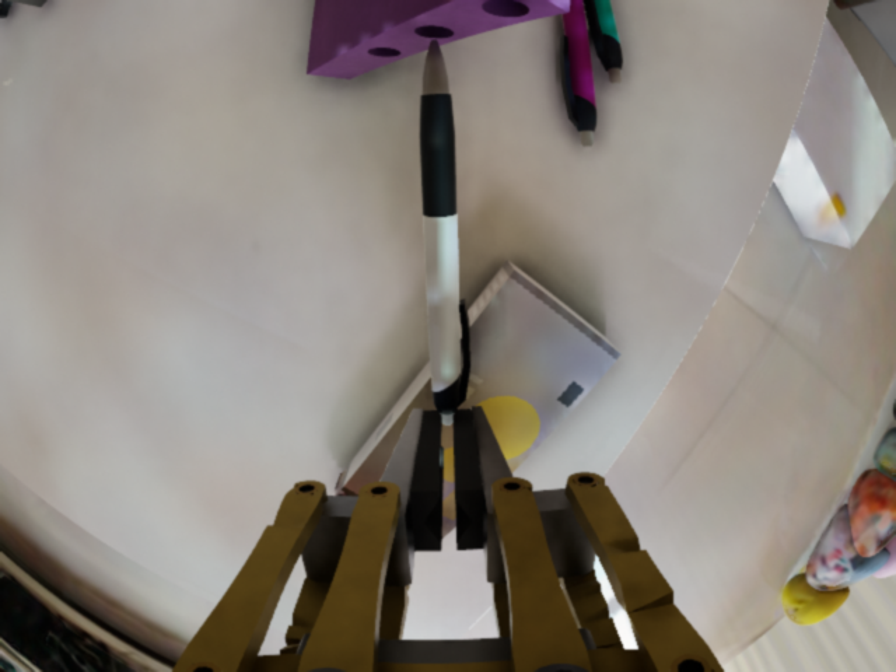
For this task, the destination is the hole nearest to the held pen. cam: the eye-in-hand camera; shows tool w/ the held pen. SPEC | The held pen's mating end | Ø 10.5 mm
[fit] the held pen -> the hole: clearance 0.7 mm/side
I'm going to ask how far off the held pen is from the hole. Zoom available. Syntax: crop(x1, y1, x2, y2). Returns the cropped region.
crop(360, 0, 540, 180)
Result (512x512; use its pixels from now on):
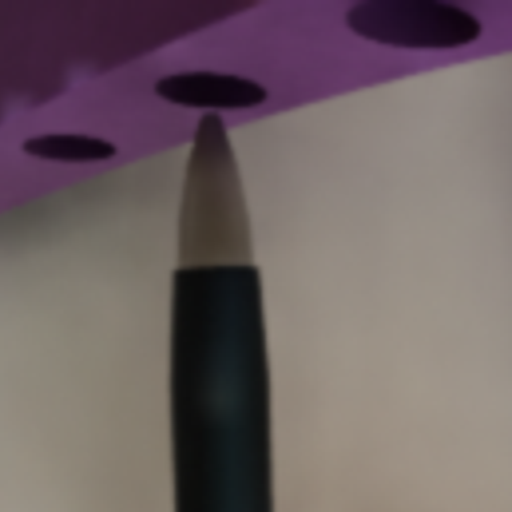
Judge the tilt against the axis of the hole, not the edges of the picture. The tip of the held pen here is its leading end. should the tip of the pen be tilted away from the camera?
yes
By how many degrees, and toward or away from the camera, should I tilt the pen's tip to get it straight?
8 degrees, away from the camera.
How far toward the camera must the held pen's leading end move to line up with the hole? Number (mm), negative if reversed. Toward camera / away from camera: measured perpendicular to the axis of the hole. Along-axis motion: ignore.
-3.2
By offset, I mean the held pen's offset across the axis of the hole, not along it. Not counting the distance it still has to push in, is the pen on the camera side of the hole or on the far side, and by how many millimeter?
On the camera side, 3.2 mm.
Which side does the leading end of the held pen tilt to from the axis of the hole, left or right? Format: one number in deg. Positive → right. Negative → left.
-6
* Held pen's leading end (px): [210, 113]
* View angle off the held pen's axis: 79°
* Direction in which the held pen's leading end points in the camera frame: [-0.03, -0.88, -0.48]
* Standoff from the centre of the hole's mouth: 3.7 mm
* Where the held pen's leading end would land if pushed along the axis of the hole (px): [213, 82]
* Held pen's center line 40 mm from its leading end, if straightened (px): [181, 473]
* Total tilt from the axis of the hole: 10°
